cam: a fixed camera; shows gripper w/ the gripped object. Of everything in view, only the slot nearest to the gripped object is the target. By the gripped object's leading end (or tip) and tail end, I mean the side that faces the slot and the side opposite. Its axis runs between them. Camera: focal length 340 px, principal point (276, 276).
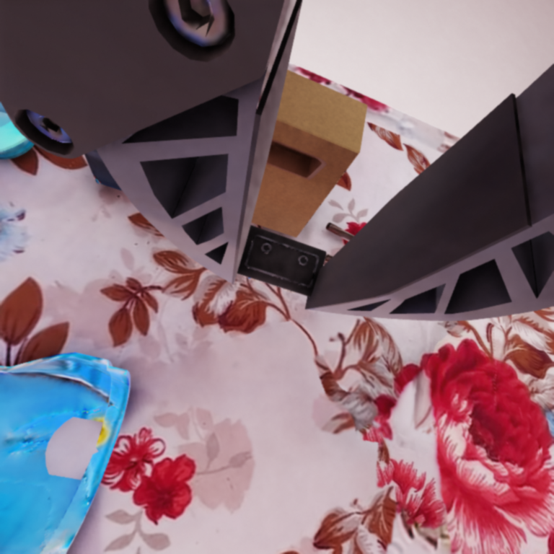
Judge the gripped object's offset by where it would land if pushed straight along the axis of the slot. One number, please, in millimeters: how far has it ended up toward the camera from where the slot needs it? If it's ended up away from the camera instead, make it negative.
+3.4 mm
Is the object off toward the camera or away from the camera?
toward the camera
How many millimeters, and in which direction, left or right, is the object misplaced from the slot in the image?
7.7 mm, right
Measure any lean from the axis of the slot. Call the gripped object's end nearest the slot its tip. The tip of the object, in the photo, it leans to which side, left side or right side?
right
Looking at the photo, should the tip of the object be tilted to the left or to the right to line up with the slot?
To the left.
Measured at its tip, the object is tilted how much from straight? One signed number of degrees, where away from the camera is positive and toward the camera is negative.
-15°
